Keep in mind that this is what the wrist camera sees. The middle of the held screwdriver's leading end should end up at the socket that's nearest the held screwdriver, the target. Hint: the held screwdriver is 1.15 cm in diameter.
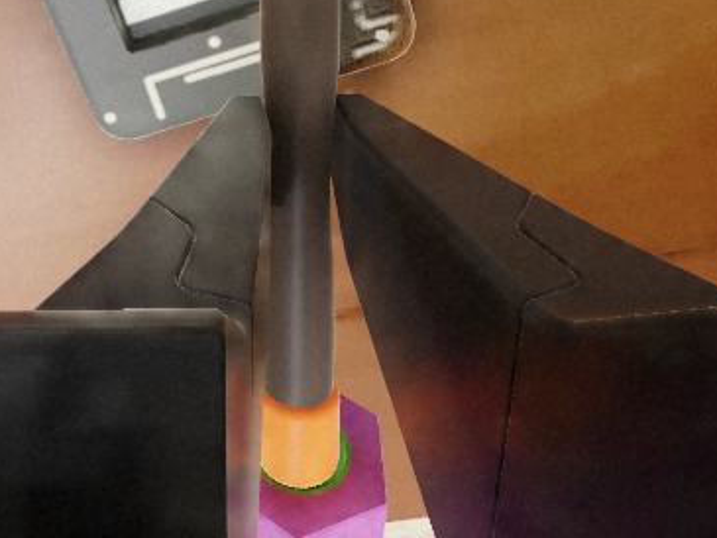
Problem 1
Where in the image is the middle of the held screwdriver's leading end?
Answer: (297, 459)
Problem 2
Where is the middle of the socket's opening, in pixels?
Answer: (297, 444)
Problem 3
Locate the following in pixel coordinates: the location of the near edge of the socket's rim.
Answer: (292, 488)
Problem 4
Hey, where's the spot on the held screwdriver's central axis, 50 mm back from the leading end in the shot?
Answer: (298, 127)
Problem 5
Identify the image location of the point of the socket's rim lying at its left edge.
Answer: (249, 433)
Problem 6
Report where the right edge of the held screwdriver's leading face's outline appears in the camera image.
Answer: (338, 465)
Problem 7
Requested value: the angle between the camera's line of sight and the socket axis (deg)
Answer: 40°
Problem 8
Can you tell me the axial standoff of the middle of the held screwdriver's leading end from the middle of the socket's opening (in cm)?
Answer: 0.2 cm
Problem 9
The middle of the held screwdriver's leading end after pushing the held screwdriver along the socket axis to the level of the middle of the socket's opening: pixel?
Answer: (296, 470)
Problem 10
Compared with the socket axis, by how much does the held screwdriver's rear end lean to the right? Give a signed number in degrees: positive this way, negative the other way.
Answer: -5
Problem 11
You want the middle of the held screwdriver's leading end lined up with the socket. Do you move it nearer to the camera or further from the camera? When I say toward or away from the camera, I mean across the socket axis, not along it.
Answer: Further
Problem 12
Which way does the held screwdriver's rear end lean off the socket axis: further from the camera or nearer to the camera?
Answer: Further
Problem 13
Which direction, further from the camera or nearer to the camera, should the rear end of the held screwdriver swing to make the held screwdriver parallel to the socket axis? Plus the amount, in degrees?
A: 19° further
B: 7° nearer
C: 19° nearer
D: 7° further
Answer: B
